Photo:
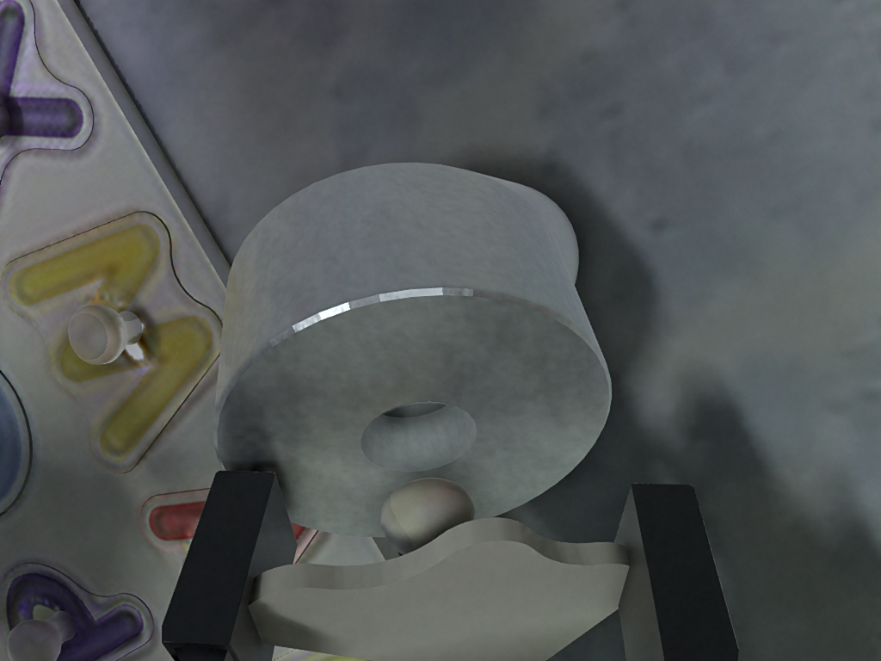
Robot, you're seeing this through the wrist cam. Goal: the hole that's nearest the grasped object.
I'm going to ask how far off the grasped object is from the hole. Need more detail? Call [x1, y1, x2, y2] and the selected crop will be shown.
[260, 320, 550, 610]
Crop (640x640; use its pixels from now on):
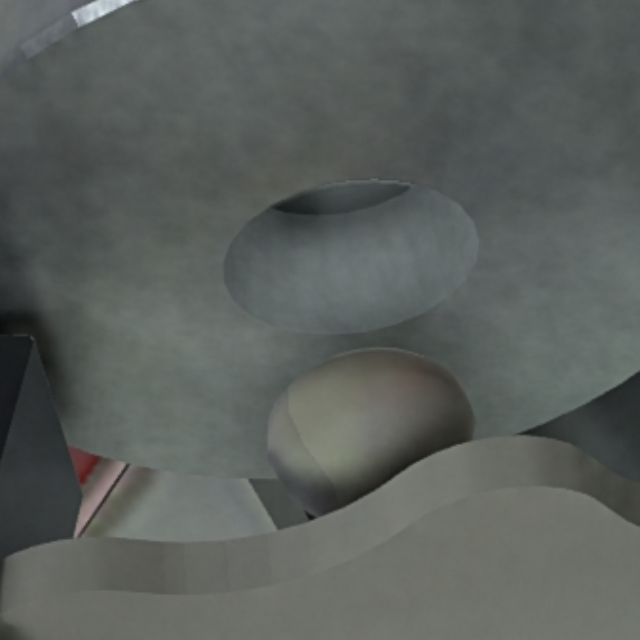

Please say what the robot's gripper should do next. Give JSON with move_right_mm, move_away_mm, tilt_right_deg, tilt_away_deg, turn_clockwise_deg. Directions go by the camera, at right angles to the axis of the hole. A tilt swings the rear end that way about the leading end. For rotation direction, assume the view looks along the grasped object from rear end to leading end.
{"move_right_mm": 0.5, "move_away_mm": -8.8, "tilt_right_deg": -1, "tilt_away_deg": 5, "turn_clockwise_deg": 0}

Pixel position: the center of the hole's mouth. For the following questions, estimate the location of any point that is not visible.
(352, 261)

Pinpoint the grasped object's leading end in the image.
(362, 384)

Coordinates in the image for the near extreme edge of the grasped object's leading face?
(354, 331)

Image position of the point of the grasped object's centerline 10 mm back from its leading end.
(387, 529)

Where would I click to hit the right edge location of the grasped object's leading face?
(448, 369)

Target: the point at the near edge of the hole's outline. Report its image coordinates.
(340, 181)

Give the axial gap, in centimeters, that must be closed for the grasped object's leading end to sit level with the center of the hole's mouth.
0.3 cm

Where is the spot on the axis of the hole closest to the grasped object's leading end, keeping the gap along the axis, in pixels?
(358, 303)

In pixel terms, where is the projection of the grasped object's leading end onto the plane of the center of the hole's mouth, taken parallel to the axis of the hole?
(356, 344)
